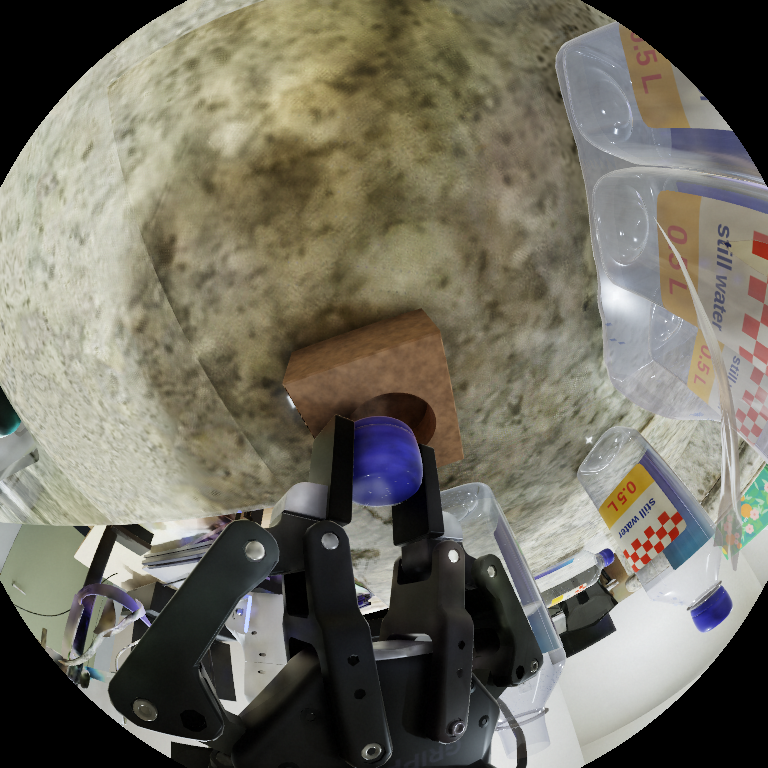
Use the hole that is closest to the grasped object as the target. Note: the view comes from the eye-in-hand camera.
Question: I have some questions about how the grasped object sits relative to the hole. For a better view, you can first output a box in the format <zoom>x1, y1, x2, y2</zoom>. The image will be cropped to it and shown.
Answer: <zoom>250, 330, 500, 580</zoom>
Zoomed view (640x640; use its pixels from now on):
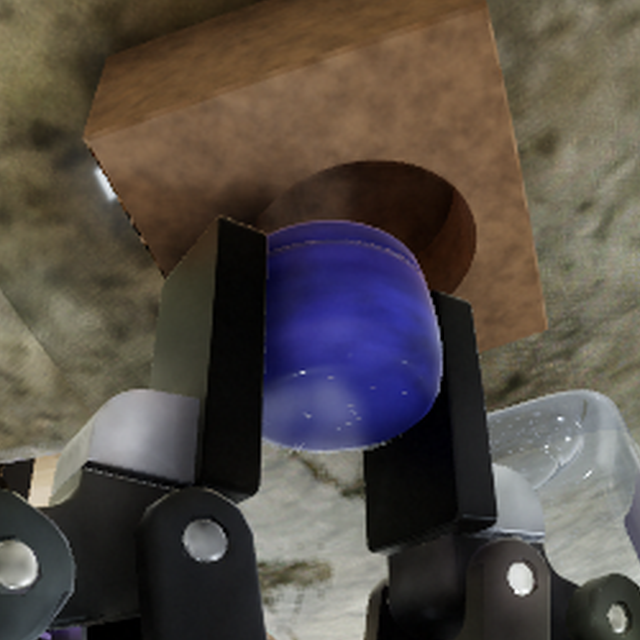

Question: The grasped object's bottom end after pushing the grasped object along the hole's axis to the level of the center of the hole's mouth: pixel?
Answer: (320, 262)

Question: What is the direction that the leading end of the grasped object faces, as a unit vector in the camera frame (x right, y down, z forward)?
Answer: [-0.08, -0.65, 0.76]

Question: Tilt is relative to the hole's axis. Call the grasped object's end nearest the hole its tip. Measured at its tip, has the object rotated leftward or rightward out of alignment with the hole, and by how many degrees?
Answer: Rightward, 4°

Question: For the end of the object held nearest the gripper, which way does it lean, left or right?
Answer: left

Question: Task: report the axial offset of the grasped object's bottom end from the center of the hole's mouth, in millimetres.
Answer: 4.3

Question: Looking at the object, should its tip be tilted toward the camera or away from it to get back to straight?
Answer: away

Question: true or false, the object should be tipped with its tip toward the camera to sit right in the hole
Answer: false

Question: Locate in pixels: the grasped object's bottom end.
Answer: (323, 280)

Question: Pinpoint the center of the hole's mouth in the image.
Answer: (363, 256)

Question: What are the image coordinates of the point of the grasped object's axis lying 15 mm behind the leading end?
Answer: (330, 364)

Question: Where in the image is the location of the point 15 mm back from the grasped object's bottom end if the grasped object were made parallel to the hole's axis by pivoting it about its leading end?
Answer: (336, 353)

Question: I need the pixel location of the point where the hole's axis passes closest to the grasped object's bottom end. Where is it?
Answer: (367, 274)
